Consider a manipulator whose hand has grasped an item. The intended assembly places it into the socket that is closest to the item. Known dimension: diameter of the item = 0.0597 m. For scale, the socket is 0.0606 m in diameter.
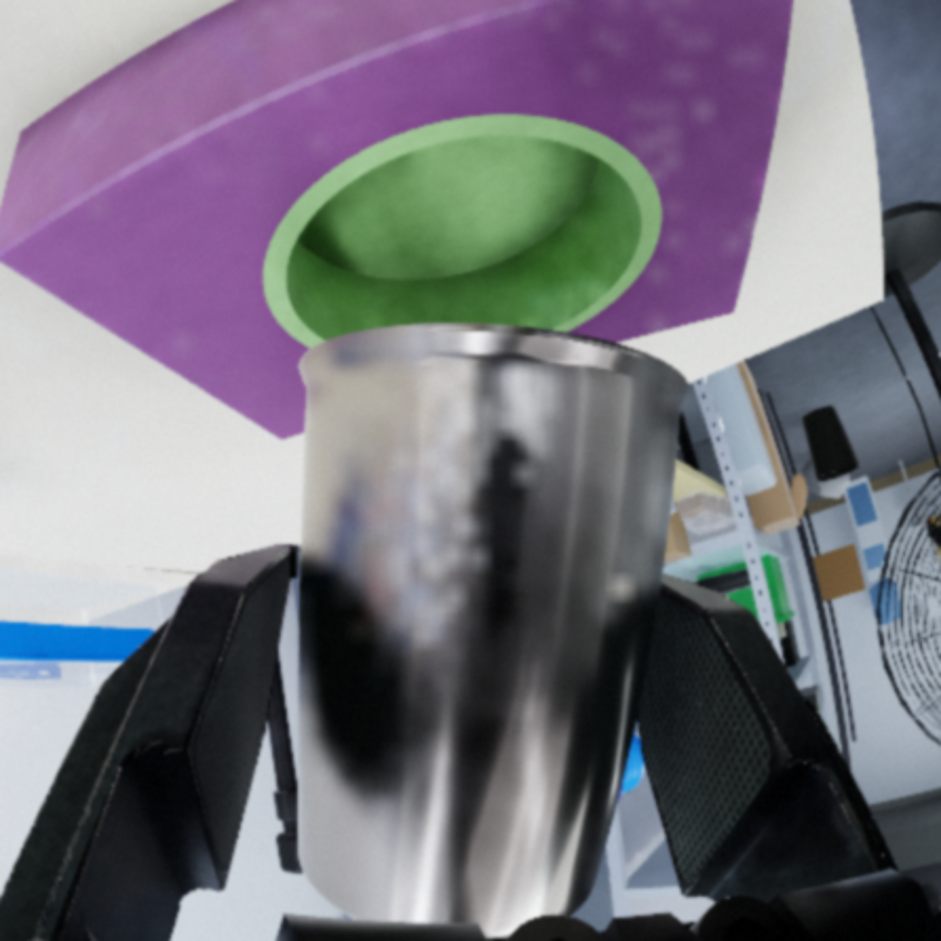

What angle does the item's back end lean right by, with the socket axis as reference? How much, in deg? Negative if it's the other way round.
-16.8

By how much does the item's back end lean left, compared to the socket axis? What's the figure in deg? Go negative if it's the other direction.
16.8

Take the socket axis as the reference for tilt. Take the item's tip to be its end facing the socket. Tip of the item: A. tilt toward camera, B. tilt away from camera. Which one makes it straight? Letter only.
B

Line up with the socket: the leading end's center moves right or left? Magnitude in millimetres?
right, 0.8 mm
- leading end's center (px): (494, 384)
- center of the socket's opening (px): (469, 270)
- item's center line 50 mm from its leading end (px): (466, 708)
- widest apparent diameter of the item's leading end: 391 px
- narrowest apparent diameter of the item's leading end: 95 px
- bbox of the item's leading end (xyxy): [299, 322, 689, 420]
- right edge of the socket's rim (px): (641, 231)
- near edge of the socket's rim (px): (432, 144)
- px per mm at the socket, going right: 6.0
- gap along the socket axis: 21.1 mm
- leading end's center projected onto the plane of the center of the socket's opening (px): (465, 274)
